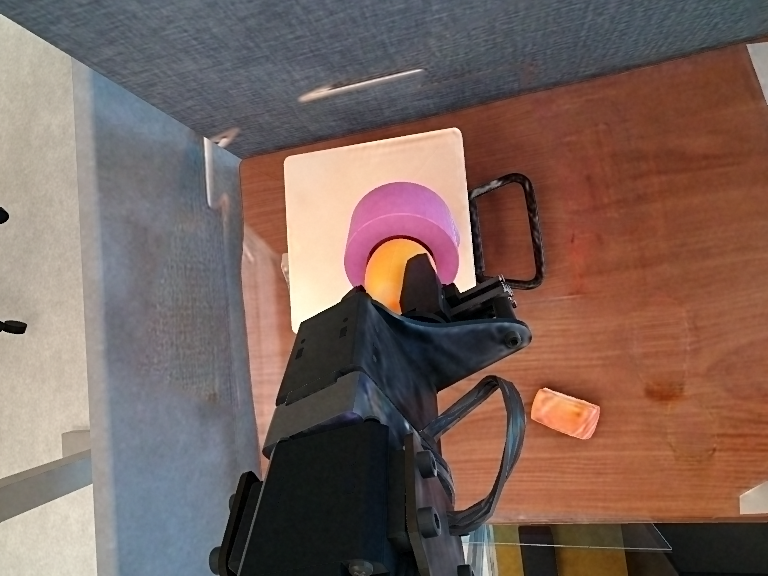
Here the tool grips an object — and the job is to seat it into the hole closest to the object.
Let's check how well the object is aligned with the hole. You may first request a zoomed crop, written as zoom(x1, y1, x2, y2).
zoom(300, 170, 500, 370)
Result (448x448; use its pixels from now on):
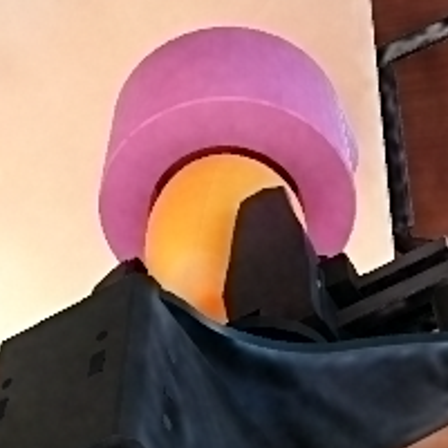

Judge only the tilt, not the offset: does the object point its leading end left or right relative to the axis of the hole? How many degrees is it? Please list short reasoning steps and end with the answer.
Leading end at [229, 228]
30 mm back along its center line: [211, 269]
If it were straight, that would be at [230, 309]
The difference has a component of 18.8 px left
At about 4.72 px/mm, that's 18.8 / 4.72 = 4.0 mm
Its rear end leans asin(4.0 / 30) = 8° that way, so its leading end points right
Final answer: 8 degrees right

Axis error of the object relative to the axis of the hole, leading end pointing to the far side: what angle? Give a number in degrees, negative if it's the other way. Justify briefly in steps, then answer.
Leading end at [229, 228]
30 mm back along its center line: [211, 269]
If it were straight, that would be at [230, 309]
The difference has a component of 34.6 px to the near side
At about 3.67 px/mm, that's 34.6 / 3.67 = 9.4 mm
Its rear end leans asin(9.4 / 30) = 18° that way, so its leading end points to the far side
Final answer: 18

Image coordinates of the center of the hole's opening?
[226, 213]

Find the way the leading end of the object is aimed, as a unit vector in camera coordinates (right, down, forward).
[0.17, -0.32, 0.93]
